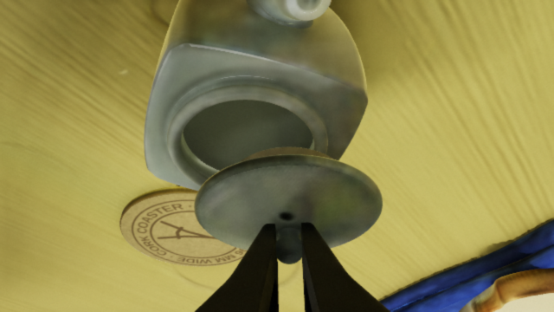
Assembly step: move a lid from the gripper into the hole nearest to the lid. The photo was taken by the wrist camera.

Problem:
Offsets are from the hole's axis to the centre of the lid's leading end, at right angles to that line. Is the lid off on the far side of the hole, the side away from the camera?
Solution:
Yes

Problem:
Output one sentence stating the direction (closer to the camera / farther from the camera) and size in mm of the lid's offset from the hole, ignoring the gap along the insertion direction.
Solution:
The lid is 10.2 mm farther from the camera.

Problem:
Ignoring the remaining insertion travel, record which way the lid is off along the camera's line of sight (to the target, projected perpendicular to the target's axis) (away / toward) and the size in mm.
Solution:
Away, 10.2 mm

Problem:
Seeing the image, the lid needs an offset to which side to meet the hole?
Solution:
The left

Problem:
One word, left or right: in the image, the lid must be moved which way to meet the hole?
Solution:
left

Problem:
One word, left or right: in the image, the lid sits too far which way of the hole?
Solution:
right

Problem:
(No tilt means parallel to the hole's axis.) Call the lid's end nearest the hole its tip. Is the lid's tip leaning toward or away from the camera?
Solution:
It's leaning toward the camera.

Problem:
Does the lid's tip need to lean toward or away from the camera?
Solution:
It needs to lean away from the camera.

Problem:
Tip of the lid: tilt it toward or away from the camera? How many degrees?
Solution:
Away, 5°
